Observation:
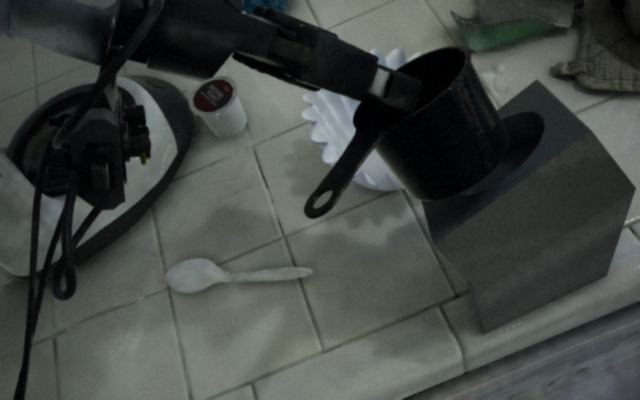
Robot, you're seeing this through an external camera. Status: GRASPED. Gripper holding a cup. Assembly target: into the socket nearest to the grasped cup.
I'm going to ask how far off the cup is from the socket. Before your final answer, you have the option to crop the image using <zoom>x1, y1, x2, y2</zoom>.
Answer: <zoom>320, 60, 620, 360</zoom>
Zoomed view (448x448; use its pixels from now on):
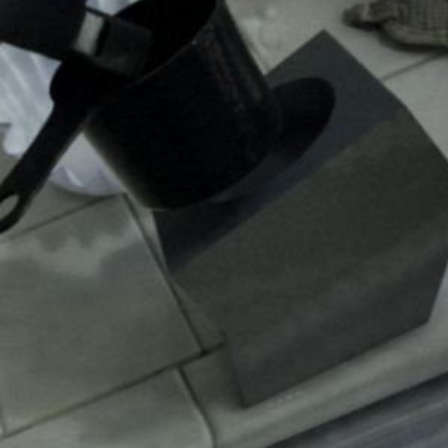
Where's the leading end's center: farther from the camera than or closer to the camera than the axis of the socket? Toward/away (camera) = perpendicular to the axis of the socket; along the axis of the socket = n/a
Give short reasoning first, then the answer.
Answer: Leading end at x=205, y=155, socket at x=258, y=138
Gap along the axis ≈ 17.5 mm
Pushed straight in, it lands at x=230, y=183
Its miss has a component of 16.7 px closer to the camera
Scale that way ≈ 1.05 px/mm
Offset = 16.7 / 1.05 = 15.9 mm
=> closer
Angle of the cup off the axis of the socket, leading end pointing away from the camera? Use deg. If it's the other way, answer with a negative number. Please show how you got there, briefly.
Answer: If it were straight, the cup would be seen about 65° from end-on
It's seen about 61° from end-on
Its back end leans 65 - 61 = 4° closer to the camera, so its leading end points farther from the camera
=> 4
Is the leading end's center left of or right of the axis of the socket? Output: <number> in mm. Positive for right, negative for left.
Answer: -21.1
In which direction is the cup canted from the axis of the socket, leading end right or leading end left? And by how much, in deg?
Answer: left, 8 degrees
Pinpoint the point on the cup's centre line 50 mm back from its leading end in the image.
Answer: x=146, y=61
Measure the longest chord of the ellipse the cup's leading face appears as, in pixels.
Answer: 168 px
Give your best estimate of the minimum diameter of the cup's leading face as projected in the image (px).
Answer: 81 px
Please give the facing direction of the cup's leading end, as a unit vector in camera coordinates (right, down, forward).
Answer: [0.56, 0.72, 0.42]
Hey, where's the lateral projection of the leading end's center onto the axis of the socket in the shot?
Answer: x=234, y=110
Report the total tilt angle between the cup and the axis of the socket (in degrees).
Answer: 10 degrees
